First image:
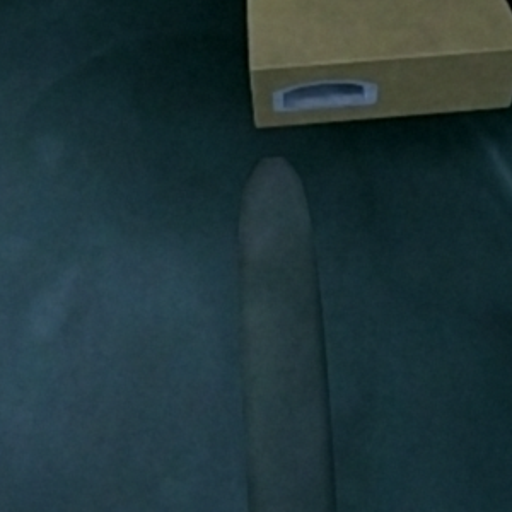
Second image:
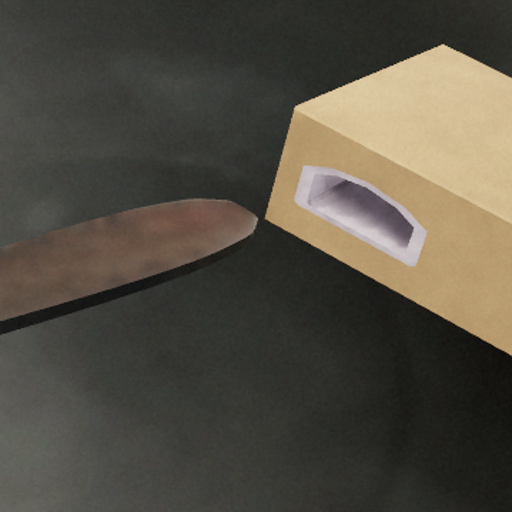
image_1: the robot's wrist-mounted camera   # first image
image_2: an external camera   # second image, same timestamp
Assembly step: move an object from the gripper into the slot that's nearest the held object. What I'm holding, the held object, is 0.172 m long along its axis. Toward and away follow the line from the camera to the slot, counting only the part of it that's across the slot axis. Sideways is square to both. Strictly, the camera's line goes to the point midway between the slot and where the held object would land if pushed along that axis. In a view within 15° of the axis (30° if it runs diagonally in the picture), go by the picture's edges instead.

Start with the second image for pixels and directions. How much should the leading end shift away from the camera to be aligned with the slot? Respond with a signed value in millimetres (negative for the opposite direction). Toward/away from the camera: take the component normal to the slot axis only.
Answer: -7.9

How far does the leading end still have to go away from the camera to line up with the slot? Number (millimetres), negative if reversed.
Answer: -7.9

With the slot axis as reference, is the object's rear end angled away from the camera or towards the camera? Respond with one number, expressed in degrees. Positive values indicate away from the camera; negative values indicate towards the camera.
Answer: -8

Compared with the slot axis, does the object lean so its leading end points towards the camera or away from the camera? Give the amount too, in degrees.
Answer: 8 deg away

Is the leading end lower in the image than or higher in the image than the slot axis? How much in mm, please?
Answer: 6.8 mm higher

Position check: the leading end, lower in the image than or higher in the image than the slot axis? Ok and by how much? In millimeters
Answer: 6.8 mm higher

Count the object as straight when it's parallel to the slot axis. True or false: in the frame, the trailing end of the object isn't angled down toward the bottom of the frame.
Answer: True

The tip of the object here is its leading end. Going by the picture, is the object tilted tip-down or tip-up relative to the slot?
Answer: tip-down

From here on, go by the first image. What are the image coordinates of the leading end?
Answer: [271, 161]

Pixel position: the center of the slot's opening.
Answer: [325, 94]

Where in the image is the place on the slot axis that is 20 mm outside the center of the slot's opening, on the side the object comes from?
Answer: [342, 207]

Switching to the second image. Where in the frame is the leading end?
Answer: [239, 213]

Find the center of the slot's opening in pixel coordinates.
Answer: [361, 209]

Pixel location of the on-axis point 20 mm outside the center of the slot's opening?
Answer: [266, 267]

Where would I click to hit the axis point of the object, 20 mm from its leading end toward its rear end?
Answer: [131, 245]

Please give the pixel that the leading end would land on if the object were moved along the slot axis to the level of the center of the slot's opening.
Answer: [289, 187]

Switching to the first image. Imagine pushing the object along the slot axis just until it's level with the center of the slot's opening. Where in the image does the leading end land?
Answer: [267, 106]

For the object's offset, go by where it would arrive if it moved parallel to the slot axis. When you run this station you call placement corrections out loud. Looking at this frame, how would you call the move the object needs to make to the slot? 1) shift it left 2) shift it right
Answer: 2

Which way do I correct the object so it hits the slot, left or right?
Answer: right
